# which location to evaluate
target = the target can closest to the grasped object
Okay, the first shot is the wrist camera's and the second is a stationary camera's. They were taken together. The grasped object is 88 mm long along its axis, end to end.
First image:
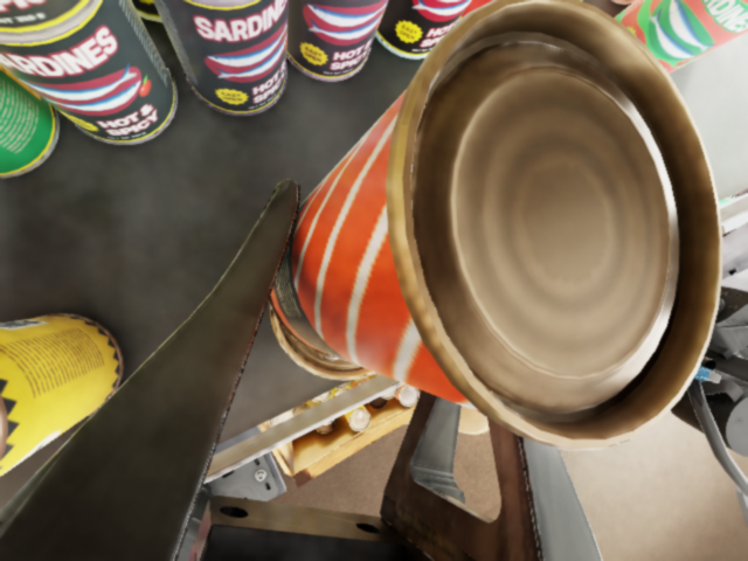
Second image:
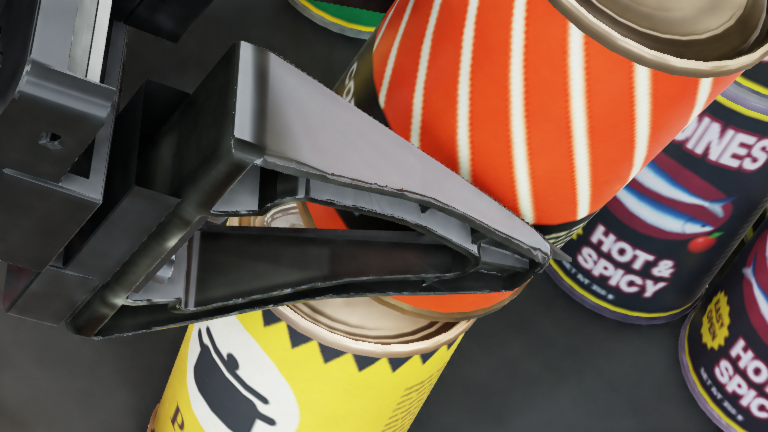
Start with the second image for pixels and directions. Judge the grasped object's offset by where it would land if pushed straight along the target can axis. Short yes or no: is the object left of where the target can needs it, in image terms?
No
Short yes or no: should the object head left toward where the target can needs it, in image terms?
Yes
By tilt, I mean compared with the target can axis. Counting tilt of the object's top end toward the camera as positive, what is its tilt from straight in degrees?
5°
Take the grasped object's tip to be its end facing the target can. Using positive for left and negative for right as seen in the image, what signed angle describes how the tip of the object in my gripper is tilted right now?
9°
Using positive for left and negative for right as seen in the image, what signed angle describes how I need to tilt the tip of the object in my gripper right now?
-9°
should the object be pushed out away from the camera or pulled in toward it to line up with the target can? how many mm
pulled in toward the camera, 8.0 mm
